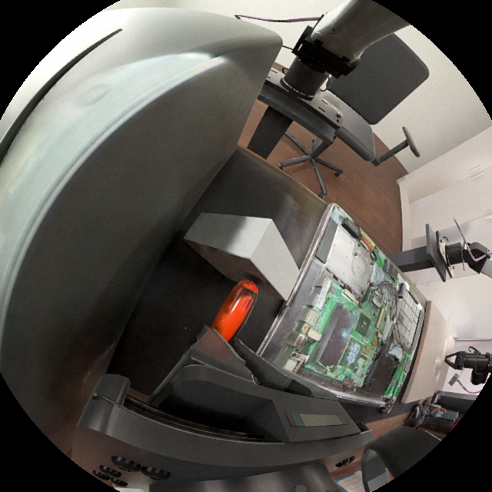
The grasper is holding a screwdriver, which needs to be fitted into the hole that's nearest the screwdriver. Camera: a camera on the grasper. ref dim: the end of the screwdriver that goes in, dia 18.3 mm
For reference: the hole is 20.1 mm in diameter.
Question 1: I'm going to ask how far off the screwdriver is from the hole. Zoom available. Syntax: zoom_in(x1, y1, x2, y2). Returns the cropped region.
zoom_in(190, 260, 290, 360)
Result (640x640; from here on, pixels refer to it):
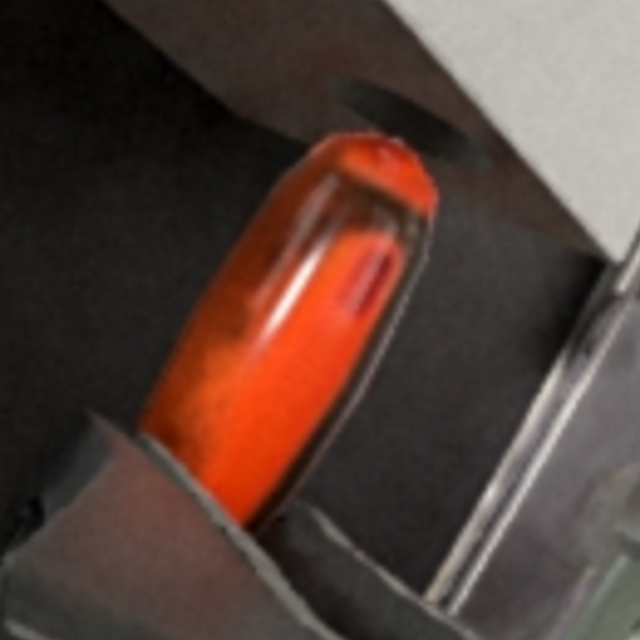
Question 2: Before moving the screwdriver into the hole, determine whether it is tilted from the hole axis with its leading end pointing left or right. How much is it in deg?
0°
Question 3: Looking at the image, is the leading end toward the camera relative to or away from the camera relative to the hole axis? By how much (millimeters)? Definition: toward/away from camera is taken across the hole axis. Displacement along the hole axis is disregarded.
Can't tell exactly from this view: somewhere between 1.0 mm toward and 10.0 mm away. I'd look again from closer, or from another side.
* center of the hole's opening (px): (407, 123)
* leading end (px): (394, 145)
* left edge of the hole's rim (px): (323, 77)
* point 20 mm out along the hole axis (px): (315, 288)
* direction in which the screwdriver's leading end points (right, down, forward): [0.48, -0.81, 0.33]
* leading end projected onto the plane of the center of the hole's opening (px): (404, 126)
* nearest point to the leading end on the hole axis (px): (396, 142)
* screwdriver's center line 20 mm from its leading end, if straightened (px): (303, 308)
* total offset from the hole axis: 2.1 mm
